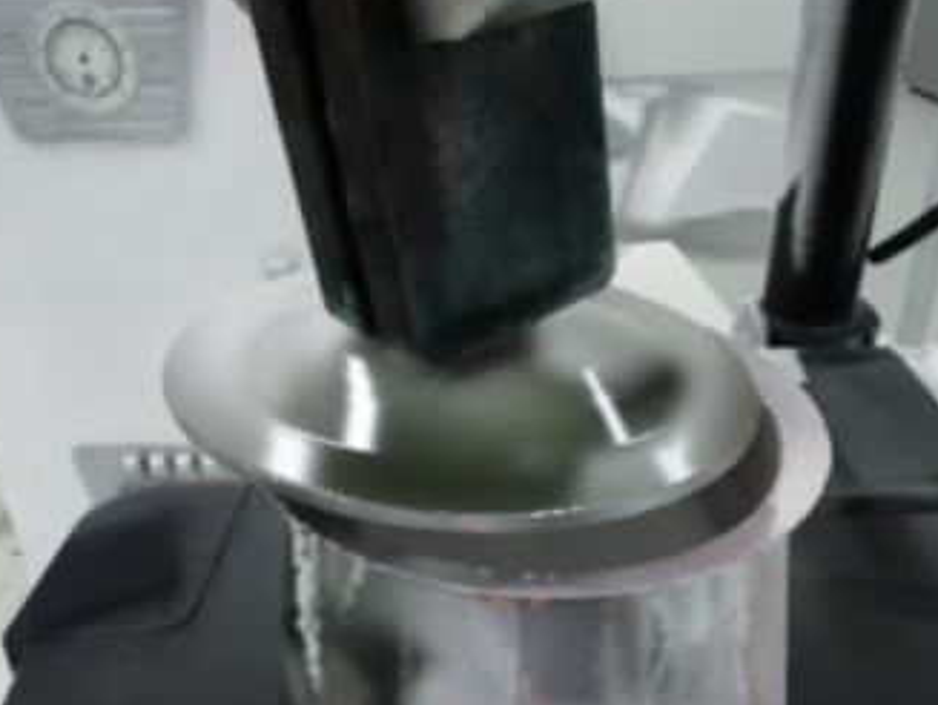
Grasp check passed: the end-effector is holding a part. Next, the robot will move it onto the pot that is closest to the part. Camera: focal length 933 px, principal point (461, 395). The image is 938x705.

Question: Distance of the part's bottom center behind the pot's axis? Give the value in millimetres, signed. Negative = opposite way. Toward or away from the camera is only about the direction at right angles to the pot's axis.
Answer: 1

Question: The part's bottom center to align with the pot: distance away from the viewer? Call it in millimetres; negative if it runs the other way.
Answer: -1

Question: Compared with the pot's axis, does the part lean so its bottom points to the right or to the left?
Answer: Left

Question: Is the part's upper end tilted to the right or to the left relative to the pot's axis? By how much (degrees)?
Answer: 4 degrees right

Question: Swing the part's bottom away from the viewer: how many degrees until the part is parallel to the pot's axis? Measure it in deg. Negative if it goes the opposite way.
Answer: 3

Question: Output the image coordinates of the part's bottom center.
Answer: (461, 367)

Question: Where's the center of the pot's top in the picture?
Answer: (533, 402)

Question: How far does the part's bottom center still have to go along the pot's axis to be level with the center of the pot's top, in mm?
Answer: 4 mm

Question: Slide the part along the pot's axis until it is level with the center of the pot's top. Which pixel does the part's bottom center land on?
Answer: (462, 399)
